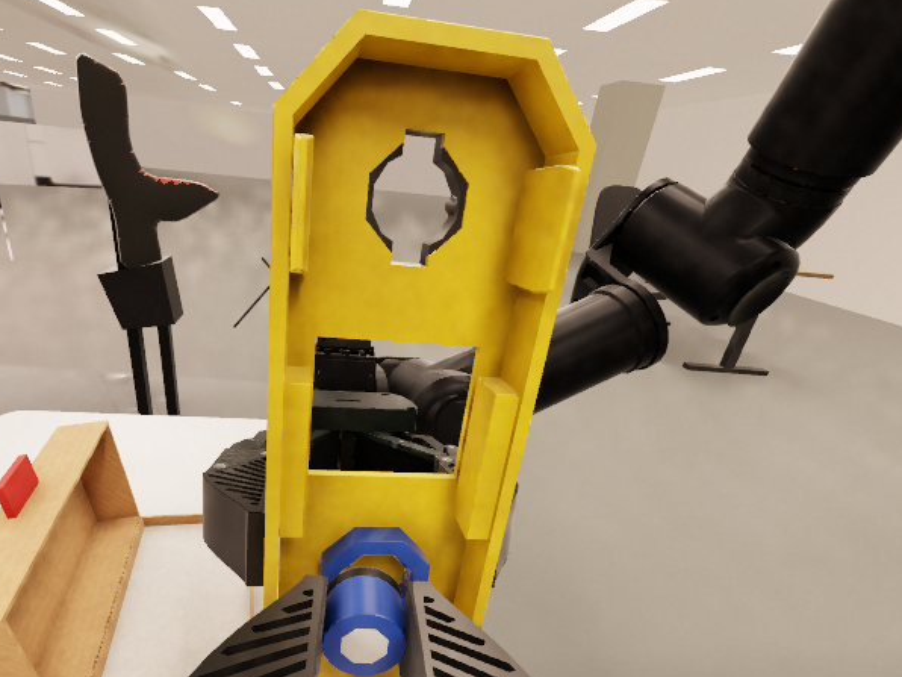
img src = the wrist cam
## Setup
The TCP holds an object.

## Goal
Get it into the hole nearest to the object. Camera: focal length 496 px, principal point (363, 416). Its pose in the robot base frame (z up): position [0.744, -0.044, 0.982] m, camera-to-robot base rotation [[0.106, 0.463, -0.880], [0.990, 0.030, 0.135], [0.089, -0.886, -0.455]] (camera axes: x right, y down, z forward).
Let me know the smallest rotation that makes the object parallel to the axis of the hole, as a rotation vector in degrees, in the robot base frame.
[0, -1, 6]

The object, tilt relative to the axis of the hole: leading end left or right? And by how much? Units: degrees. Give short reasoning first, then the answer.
Leading end at (363, 591)
10 mm back along its center line: (363, 617)
If it were straight, that would be at (367, 617)
The difference has a component of 3.6 px left
At about 3.64 px/mm, that's 3.6 / 3.64 = 1.0 mm
Its back end leans asin(1.0 / 10) = 6° that way, so its leading end points right
Answer: right, 6 degrees

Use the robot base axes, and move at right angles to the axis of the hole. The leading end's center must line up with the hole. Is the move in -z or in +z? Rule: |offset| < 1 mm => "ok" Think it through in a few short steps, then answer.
Move right ≈ 3.8 mm, along [-0.02, 0.98, 0.22]
Move away from the camera ≈ 12.9 mm, along [0.08, 0.22, -0.97]
z: 3.8 × 0.22 + 12.9 × -0.97 = -11.7 mm
Answer: -z

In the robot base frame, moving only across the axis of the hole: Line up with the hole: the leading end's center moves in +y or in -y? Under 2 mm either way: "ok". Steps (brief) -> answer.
Move right ≈ 3.8 mm, along [-0.02, 0.98, 0.22]
Move away from the camera ≈ 12.9 mm, along [0.08, 0.22, -0.97]
y: 3.8 × 0.98 + 12.9 × 0.22 = 6.6 mm
Answer: +y

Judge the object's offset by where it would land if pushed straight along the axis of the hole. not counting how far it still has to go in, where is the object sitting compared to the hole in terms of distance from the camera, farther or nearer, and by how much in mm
nearer, 12.9 mm

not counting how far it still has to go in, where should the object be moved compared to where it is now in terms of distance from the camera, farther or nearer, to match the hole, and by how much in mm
farther, 12.9 mm

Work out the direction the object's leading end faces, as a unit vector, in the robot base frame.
[-0.99, 0.10, -0.07]

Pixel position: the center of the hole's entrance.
(374, 585)

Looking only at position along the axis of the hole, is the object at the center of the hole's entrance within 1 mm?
no

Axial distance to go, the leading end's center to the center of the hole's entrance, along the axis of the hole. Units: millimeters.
15.7 mm

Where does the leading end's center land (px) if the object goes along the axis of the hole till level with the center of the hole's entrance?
(357, 557)

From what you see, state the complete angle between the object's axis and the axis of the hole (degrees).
6 degrees
